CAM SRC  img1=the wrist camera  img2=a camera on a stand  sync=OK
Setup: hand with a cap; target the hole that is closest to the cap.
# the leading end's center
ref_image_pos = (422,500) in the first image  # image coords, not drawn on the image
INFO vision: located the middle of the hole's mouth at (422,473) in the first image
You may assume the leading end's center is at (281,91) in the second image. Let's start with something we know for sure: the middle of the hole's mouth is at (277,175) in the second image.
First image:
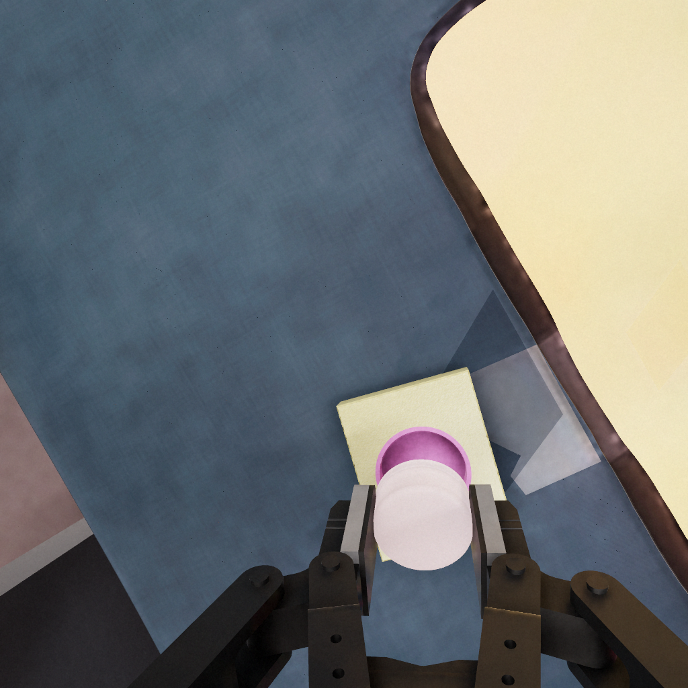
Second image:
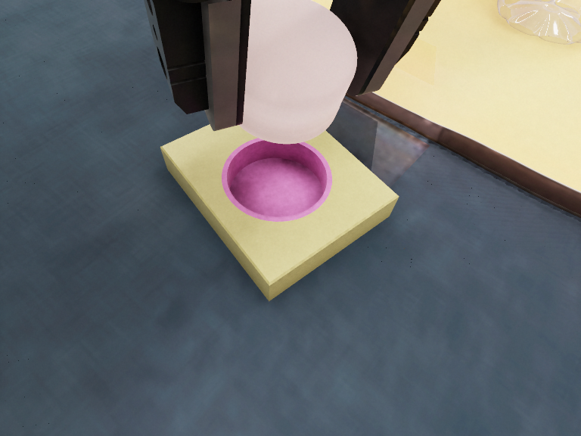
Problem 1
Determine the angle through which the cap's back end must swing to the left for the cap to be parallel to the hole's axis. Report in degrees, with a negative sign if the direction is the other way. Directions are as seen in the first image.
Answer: +2
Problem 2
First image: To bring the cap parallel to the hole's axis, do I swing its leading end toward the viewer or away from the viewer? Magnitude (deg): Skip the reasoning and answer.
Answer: away, 16°
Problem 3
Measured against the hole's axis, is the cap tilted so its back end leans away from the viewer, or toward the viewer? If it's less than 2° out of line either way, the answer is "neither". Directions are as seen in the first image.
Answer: away
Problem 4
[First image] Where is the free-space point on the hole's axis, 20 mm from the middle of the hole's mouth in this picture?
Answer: (422,488)
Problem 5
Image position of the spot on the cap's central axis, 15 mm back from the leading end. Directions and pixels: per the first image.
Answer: (422,527)
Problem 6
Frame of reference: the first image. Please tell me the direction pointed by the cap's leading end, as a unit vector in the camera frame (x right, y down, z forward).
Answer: [0.12, -0.33, 0.94]
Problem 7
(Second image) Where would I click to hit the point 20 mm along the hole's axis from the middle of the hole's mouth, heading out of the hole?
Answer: (279,132)
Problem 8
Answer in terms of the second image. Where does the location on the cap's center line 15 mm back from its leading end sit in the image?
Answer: (290,50)
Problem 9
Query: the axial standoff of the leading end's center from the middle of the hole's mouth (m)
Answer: 0.0345 m
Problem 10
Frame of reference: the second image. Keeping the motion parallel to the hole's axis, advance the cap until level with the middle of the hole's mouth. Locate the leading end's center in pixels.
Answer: (277,174)
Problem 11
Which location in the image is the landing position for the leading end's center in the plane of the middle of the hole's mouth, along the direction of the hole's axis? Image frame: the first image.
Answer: (423,472)
